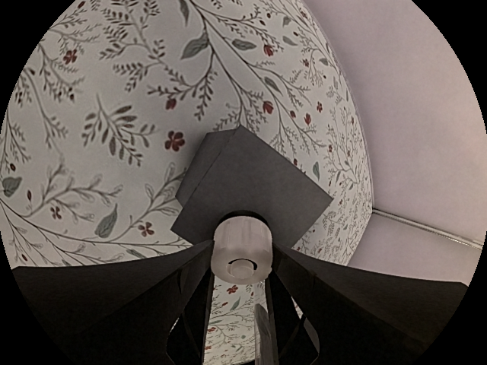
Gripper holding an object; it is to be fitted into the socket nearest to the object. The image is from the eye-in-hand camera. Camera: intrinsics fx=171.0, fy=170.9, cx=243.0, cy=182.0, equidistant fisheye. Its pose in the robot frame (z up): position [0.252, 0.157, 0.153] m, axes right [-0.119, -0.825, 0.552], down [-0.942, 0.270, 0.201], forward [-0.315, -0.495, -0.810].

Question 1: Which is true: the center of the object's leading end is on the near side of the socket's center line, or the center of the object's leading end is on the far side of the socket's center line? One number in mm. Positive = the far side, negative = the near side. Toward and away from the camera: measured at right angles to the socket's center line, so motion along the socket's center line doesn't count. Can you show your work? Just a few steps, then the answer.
Leading end at [242, 239], socket at [242, 235]
Gap along the axis ≈ 3.2 mm
Pushed straight in, it lands at [242, 235]
Its miss has a component of 0.2 px to the far side
Scale that way ≈ 1.64 px/mm
Offset = 0.2 / 1.64 = 0.1 mm
Final answer: 0.1
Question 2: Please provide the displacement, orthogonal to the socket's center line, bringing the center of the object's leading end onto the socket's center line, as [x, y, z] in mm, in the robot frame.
[0.1, 0.0, 0.0]
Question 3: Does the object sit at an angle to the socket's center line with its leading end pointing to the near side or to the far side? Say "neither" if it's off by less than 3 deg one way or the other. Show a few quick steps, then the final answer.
If it were straight, the object would be seen about 33° from end-on
It's seen about 42° from end-on
Its back end leans 42 - 33 = 9° to the far side, so its leading end points to the near side
Final answer: Near side
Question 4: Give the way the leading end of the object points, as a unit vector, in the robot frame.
[0.08, -0.57, -0.82]
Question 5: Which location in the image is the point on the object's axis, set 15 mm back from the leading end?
[242, 262]
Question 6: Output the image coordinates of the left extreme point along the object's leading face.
[214, 238]
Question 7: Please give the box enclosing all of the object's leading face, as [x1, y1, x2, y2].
[214, 216, 271, 257]
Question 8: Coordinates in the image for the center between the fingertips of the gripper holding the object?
[241, 254]
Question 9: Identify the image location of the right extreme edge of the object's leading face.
[271, 238]
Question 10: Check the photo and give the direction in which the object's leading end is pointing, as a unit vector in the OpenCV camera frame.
[0.01, -0.40, 0.92]
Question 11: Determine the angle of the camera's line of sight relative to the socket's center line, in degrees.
32
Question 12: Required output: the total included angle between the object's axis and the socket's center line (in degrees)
9
